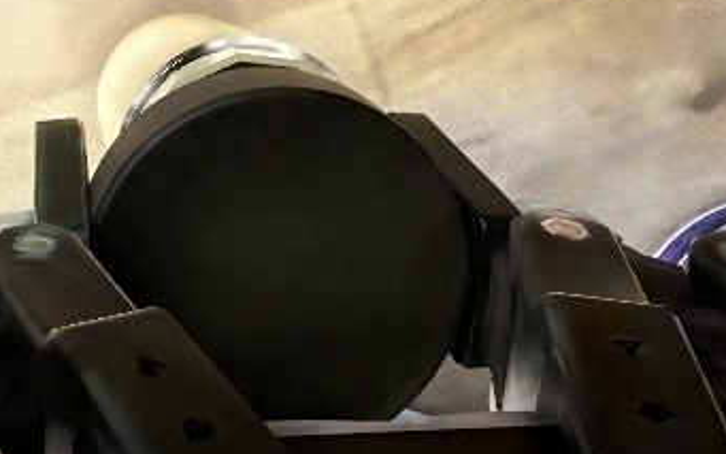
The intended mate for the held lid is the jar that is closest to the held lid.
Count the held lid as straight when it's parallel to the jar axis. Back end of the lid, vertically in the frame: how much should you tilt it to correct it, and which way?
5.1°, up
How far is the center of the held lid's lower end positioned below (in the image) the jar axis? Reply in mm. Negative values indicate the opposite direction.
1
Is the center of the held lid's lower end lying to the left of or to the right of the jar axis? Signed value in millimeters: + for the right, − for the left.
-7
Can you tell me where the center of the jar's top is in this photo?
[255, 178]
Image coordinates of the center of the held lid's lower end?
[258, 244]
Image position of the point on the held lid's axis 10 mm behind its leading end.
[274, 273]
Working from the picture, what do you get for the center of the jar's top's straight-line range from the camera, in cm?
18.6 cm
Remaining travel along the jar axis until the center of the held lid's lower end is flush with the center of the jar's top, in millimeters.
37 mm
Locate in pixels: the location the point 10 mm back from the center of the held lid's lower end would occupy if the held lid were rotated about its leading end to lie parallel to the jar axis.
[272, 266]
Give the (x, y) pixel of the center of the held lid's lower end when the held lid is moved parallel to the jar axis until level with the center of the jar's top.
[217, 181]
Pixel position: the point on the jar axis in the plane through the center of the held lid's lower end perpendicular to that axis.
[306, 239]
